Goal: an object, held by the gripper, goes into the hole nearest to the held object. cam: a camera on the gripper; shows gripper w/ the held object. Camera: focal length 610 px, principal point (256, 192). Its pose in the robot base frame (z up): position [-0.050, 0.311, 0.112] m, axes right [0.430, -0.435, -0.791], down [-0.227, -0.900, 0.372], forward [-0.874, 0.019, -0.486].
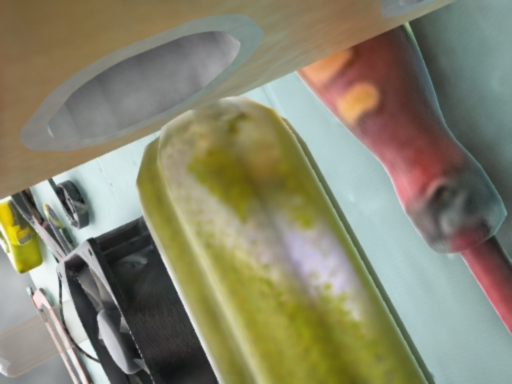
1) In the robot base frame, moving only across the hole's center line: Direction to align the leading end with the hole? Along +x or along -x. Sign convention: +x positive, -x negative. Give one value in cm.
0.24

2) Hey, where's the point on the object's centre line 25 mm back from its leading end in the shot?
(304, 338)

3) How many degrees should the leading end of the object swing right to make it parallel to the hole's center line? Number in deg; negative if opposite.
-1

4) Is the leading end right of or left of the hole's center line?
Right

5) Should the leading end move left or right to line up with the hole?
Left

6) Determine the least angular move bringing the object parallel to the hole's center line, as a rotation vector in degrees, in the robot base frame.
[5, 0, -8]

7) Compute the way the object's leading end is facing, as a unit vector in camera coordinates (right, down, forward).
[-0.45, -0.87, 0.23]

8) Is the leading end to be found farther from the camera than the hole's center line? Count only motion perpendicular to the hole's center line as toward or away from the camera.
Yes

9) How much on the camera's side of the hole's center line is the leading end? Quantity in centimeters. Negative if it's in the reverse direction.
-0.42

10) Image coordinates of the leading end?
(199, 130)

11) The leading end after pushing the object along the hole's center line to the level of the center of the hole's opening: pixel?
(177, 87)

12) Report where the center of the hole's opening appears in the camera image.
(147, 90)

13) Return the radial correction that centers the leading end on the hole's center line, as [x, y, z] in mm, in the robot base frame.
[2.4, 0.1, 4.5]

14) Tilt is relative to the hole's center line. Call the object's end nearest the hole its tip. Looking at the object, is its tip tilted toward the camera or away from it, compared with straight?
away

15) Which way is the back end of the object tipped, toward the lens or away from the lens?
Toward the lens

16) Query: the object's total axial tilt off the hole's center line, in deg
9°
